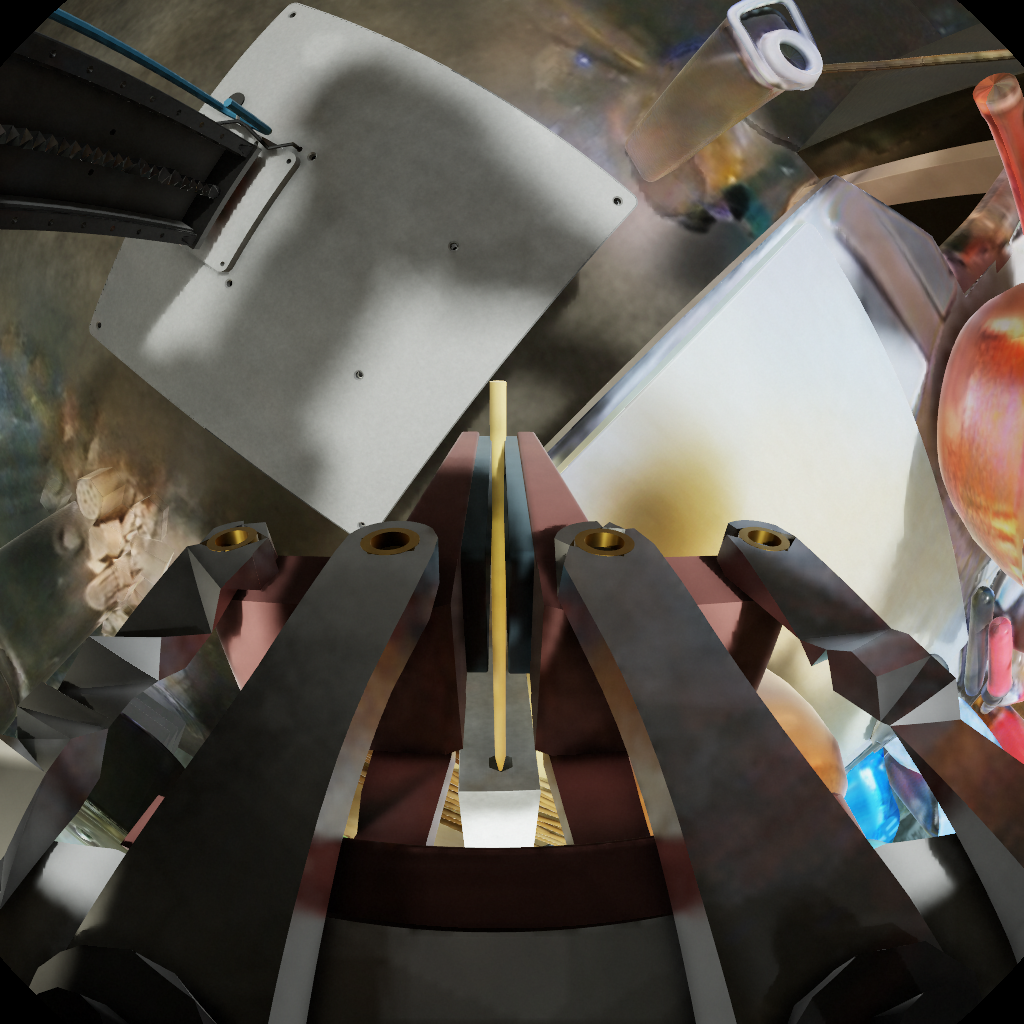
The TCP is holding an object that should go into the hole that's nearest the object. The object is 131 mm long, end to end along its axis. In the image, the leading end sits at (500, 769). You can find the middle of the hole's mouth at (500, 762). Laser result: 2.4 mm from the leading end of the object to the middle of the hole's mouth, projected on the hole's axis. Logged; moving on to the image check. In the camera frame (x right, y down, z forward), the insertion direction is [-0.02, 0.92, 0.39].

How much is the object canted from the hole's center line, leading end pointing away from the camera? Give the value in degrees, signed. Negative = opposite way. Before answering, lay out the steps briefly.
If it were straight, the object would be seen about 36° from end-on
It's seen about 36° from end-on
Its tail end leans 36 - 36 = 0°
Answer: 0
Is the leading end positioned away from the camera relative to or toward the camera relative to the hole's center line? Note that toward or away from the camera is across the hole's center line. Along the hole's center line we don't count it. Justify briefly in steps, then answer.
Leading end at (500, 769), hole at (500, 762)
Gap along the axis ≈ 2.4 mm
Pushed straight in, it lands at (500, 772)
Its miss has a component of 10.5 px toward the camera
Scale that way ≈ 2.1 px/mm
Offset = 10.5 / 2.1 = 5.0 mm
Answer: toward
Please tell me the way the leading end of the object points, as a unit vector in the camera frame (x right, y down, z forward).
[-0.01, 0.92, 0.38]
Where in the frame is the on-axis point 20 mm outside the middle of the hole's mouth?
(501, 729)
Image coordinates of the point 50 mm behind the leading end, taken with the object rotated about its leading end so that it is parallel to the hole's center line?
(501, 671)
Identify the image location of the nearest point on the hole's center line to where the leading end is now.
(500, 758)
